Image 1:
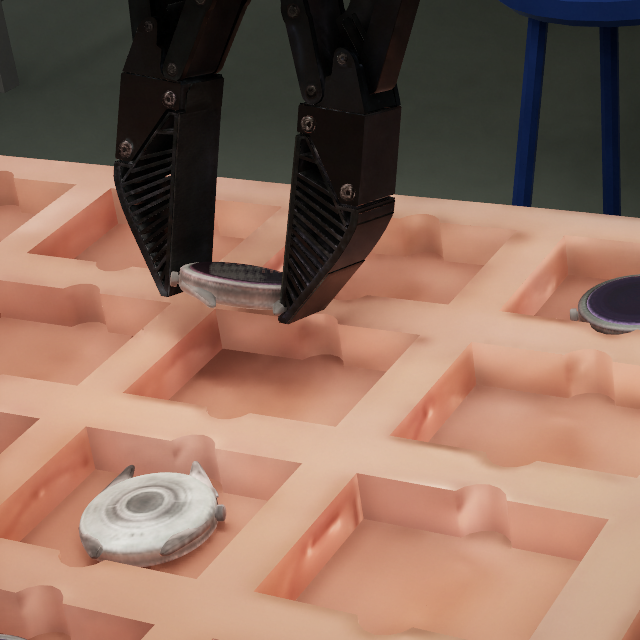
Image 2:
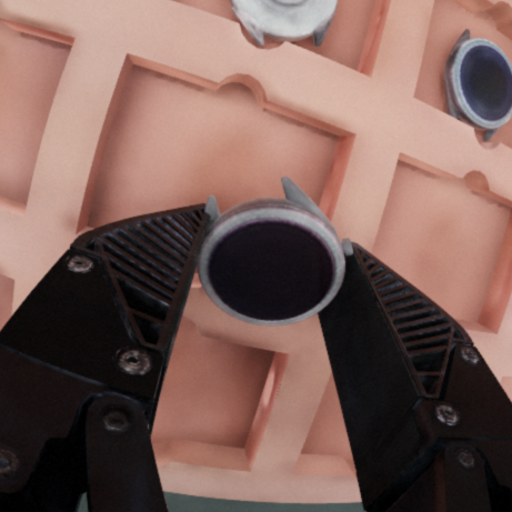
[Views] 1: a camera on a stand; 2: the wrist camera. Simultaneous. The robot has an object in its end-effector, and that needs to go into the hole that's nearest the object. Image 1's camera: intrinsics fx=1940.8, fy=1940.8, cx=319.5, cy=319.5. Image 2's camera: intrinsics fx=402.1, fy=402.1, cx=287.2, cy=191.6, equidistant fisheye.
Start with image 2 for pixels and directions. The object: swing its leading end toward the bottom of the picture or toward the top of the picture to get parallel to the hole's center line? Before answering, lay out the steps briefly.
Leading end at (271, 255)
10 mm back along its center line: (271, 274)
If it were straight, that would be at (279, 263)
The difference has a component of 11.3 px toward the bottom of the picture
At about 3.45 px/mm, that's 11.3 / 3.45 = 3.3 mm
Its rear end leans asin(3.3 / 10) = 19° that way, so its leading end points toward the top of the picture
Answer: Down
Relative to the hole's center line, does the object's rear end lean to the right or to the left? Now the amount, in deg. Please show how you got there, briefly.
Leading end at (271, 255)
10 mm back along its center line: (271, 274)
If it were straight, that would be at (279, 263)
The difference has a component of 7.4 px to the left
At about 3.53 px/mm, that's 7.4 / 3.53 = 2.1 mm
Its rear end leans asin(2.1 / 10) = 12° that way, so its leading end points to the right
Answer: 12° left
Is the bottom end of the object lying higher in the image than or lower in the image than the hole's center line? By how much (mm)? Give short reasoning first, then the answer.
Leading end at (271, 255), hole at (218, 182)
Gap along the axis ≈ 12.7 mm
Pushed straight in, it lands at (263, 245)
Its miss has a component of 65.0 px toward the bottom of the picture
Scale that way ≈ 3.07 px/mm
Offset = 65.0 / 3.07 = 21.2 mm
Answer: 21.2 mm lower
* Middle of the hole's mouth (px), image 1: (272, 365)
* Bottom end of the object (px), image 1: (239, 302)
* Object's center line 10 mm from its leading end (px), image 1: (242, 273)
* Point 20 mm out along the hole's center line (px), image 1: (262, 311)
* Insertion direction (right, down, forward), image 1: [0.14, 0.88, 0.45]
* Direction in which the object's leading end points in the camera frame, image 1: [-0.14, 0.97, 0.18]
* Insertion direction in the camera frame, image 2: [-0.25, -0.09, 0.96]
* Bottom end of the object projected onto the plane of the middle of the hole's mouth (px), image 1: (245, 335)
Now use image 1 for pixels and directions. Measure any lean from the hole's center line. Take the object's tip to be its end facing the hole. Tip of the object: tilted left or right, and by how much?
Left by 17°
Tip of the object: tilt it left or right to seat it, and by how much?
Right by 17°
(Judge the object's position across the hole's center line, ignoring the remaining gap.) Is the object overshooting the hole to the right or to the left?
left
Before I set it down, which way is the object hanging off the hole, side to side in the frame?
Left
